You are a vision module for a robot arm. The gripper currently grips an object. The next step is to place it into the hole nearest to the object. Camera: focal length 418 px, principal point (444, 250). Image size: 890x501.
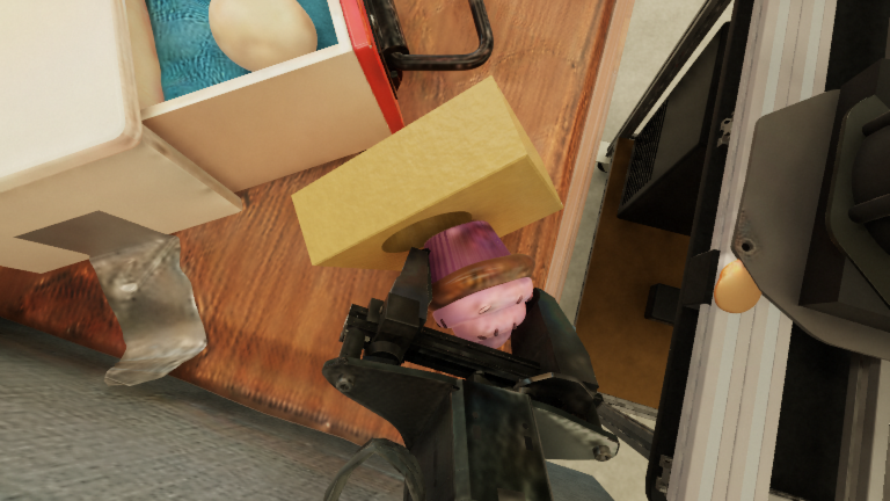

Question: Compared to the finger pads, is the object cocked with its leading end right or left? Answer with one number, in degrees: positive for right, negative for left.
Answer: -35
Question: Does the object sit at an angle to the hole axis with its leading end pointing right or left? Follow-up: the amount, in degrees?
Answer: right, 1°
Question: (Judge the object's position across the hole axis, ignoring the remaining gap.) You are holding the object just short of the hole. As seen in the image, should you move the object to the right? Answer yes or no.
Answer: No
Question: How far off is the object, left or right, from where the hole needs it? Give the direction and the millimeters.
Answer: 11 mm right
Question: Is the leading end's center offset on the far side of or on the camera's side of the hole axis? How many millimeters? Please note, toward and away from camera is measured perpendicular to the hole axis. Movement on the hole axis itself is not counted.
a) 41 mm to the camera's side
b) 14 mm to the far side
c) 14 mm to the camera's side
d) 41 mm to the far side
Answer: b
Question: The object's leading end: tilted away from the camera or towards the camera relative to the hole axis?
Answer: towards
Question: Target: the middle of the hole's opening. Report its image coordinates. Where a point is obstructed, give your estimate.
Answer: (427, 233)
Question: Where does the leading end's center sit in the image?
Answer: (455, 233)
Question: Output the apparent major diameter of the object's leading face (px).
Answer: 69 px
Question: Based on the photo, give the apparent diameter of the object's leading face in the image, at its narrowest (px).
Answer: 15 px
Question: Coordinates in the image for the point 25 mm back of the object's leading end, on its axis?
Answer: (474, 286)
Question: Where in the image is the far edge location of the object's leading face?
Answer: (457, 239)
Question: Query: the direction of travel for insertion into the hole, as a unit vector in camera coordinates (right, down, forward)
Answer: [-0.35, -0.91, 0.22]
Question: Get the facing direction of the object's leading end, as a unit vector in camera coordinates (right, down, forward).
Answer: [-0.33, -0.93, 0.18]
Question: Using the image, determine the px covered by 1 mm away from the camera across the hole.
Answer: 0.6
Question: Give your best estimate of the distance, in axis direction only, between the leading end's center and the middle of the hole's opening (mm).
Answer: 1 mm
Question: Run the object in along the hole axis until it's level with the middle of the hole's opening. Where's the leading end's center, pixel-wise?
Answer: (454, 231)
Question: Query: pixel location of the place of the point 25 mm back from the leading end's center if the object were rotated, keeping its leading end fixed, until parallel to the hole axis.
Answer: (475, 285)
